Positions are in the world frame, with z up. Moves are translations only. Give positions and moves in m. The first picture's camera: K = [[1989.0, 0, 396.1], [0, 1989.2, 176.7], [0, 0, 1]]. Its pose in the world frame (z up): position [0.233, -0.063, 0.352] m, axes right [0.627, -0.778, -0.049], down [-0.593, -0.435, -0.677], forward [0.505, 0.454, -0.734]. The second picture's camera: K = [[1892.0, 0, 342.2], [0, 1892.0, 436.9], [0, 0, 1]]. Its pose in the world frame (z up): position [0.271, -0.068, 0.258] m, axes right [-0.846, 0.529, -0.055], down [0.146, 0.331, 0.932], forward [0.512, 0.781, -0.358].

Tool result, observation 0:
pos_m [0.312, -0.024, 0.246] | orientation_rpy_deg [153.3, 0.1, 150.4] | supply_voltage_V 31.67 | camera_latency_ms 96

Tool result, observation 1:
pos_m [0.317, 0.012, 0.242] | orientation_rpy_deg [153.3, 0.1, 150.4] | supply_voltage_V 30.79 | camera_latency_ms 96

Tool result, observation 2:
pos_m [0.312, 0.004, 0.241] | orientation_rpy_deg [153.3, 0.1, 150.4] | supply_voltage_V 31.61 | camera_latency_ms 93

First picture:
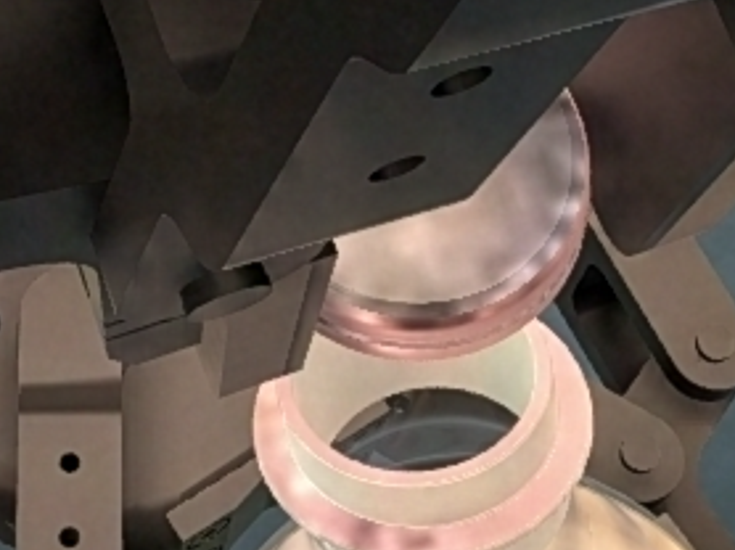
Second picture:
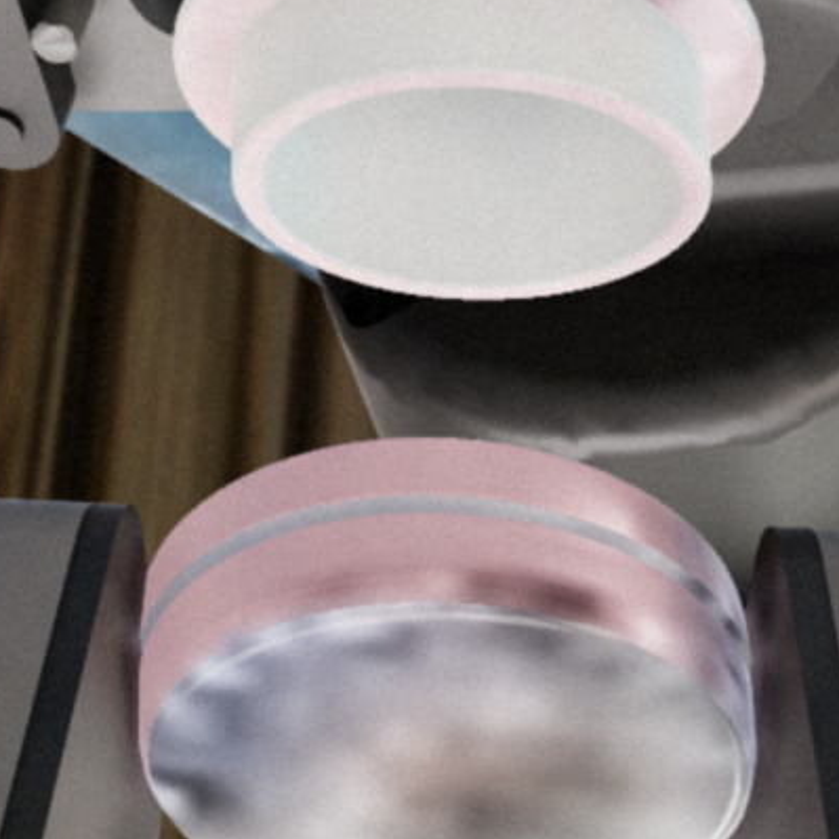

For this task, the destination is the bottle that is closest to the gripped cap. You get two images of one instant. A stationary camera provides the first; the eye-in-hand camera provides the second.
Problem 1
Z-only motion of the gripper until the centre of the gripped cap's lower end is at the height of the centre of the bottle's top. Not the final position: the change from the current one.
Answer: [0.000, 0.000, -0.024]
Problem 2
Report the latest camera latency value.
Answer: 93 ms
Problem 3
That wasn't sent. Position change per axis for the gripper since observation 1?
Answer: [-0.005, -0.008, -0.001]
